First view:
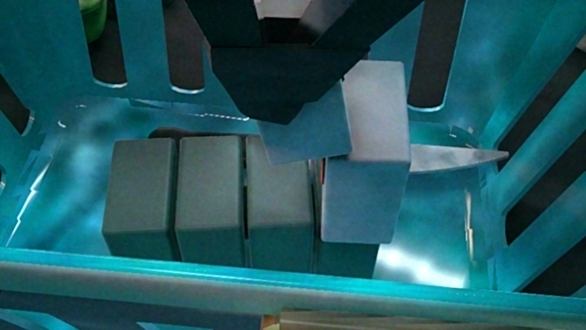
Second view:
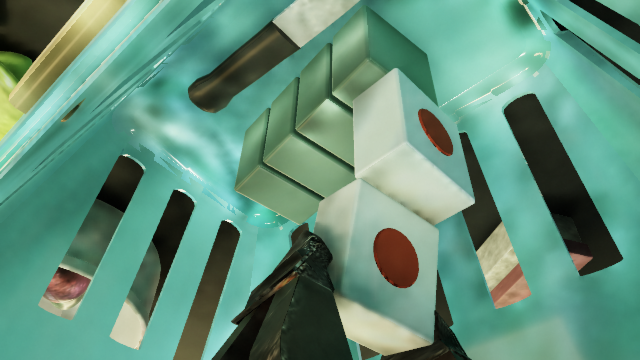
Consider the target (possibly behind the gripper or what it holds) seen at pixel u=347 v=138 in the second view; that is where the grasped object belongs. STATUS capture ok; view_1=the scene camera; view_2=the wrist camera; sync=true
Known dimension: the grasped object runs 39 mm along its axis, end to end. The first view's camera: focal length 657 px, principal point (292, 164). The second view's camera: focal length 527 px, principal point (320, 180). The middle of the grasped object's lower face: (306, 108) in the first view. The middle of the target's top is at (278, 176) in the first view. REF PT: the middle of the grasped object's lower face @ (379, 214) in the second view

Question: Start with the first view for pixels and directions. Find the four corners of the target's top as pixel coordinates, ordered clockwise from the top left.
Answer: (245, 133), (306, 131), (315, 224), (247, 227)
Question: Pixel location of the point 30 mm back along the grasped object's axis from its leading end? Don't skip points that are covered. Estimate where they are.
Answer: (284, 15)
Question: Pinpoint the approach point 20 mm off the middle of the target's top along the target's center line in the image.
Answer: (278, 134)
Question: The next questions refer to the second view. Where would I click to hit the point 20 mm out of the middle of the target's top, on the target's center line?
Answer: (347, 176)
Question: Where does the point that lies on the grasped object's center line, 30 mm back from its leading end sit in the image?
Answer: (368, 299)
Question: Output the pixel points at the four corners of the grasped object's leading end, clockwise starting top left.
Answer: (318, 200), (359, 175), (440, 228), (396, 248)
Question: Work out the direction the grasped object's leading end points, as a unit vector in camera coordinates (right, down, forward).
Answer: [0.18, -0.78, 0.60]
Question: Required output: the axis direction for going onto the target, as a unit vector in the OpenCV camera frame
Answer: [0.03, -0.71, 0.71]
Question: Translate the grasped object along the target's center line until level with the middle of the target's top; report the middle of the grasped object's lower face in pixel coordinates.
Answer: (374, 137)
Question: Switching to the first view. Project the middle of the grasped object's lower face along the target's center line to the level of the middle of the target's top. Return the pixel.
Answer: (303, 194)
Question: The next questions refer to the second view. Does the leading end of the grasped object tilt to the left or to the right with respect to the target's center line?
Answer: Right
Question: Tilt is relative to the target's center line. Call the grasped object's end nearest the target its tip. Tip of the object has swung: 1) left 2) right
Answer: 2
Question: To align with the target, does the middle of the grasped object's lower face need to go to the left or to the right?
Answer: Left
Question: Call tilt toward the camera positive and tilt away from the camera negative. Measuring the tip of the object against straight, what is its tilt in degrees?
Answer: +6°
